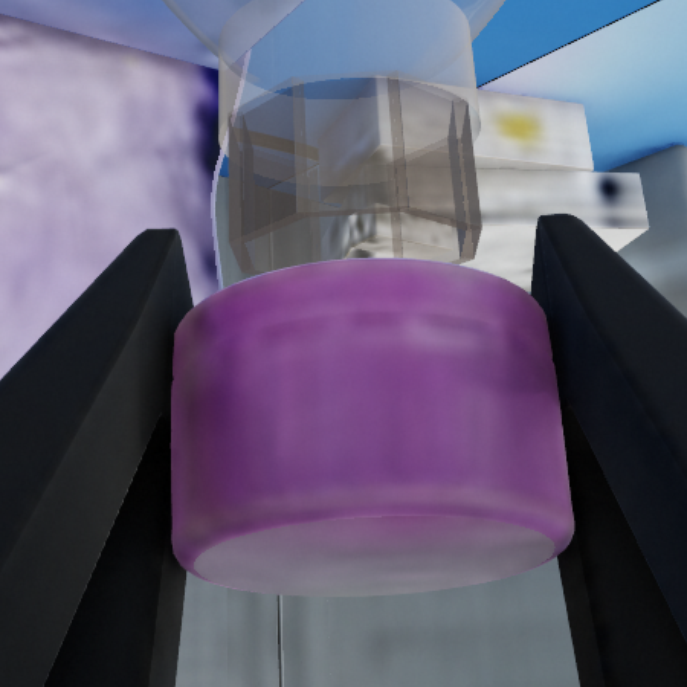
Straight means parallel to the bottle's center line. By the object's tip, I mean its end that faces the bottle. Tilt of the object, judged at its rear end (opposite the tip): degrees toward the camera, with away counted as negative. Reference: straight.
9°
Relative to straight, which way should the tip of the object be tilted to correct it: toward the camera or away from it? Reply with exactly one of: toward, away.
toward
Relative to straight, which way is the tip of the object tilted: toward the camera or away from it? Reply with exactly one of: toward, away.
away
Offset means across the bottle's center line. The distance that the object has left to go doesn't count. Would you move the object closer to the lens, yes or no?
No
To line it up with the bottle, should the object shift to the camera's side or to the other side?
the other side
